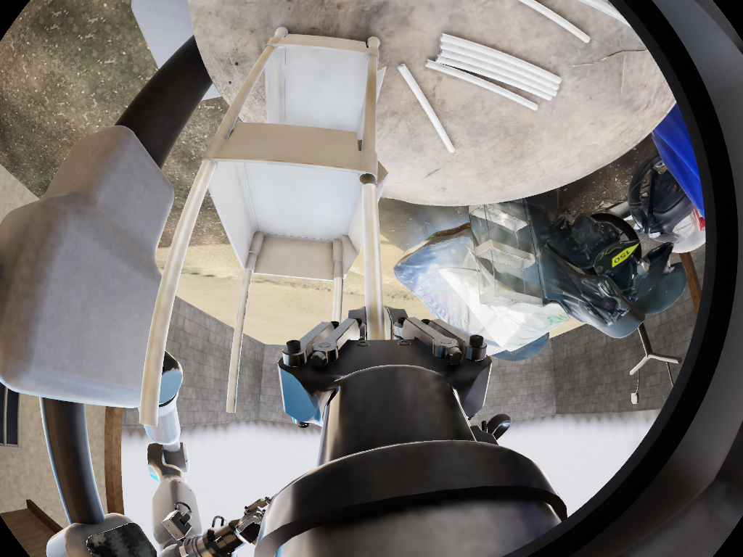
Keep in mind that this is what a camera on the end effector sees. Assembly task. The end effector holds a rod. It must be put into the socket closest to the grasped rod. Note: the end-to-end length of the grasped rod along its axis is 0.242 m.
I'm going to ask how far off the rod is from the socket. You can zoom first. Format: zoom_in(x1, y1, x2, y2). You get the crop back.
zoom_in(320, 140, 420, 240)
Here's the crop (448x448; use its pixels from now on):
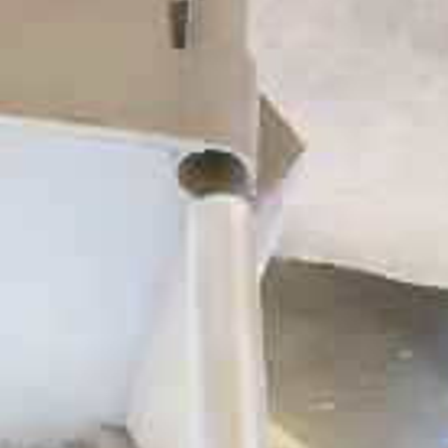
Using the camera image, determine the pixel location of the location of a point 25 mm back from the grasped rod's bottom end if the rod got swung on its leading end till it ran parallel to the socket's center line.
(217,309)
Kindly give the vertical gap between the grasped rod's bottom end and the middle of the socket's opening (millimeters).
3.1
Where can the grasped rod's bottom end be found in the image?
(220,215)
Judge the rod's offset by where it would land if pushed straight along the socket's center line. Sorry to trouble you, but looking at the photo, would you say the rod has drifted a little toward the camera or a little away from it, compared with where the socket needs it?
away
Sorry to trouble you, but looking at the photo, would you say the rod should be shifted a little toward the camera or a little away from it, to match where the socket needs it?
toward
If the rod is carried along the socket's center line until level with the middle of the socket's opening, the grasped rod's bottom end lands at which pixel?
(221,204)
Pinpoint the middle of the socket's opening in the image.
(212,174)
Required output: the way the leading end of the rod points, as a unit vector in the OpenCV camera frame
[-0.04, -0.92, 0.40]
